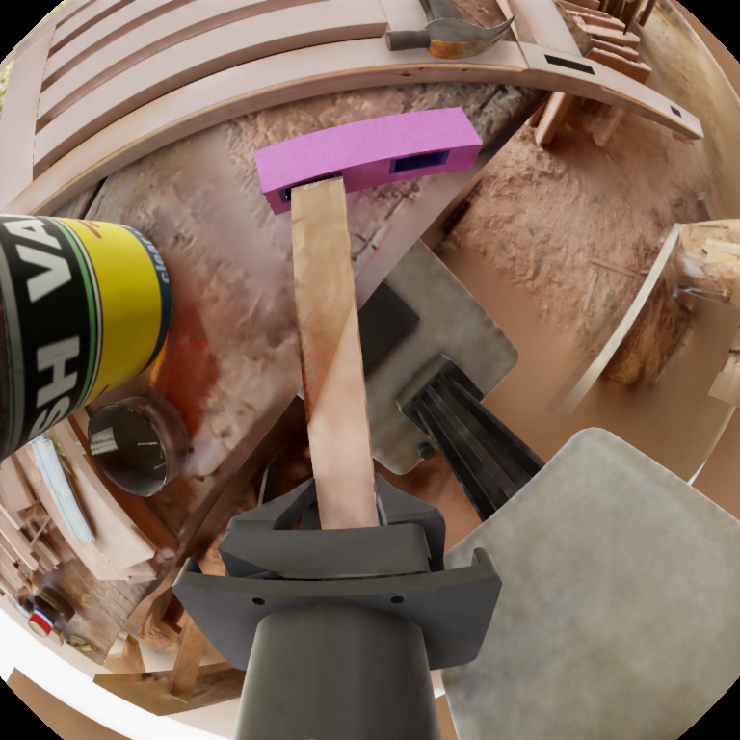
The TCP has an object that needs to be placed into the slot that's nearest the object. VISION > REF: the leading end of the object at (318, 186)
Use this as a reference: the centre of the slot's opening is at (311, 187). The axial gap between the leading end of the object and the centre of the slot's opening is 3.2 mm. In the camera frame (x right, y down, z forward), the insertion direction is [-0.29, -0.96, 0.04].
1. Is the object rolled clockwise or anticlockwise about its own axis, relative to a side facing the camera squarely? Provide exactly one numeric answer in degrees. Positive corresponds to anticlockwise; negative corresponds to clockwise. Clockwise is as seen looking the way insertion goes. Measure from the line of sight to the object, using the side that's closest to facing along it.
12

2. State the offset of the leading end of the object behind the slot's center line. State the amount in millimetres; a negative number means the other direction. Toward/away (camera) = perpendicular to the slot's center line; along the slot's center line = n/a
-3.7

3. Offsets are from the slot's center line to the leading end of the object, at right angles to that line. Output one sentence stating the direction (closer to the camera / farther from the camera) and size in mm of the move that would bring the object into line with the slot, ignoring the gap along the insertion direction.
Move it 3.7 mm farther from the camera.

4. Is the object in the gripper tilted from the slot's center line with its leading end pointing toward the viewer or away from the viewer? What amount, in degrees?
Away, 1°

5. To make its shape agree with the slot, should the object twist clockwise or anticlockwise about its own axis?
Clockwise

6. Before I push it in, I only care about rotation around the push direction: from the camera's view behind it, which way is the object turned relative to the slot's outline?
Counterclockwise

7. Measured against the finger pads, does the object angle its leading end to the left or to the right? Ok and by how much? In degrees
Left, 2°

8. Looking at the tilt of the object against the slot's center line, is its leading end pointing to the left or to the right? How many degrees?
Right, 11°

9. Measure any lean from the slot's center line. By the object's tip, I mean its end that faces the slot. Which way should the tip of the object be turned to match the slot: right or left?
Left
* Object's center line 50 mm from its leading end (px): (323, 254)
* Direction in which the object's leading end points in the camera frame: [-0.11, -0.99, 0.05]
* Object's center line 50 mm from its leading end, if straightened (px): (338, 251)
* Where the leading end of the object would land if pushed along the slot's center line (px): (317, 182)
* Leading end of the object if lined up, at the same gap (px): (312, 191)
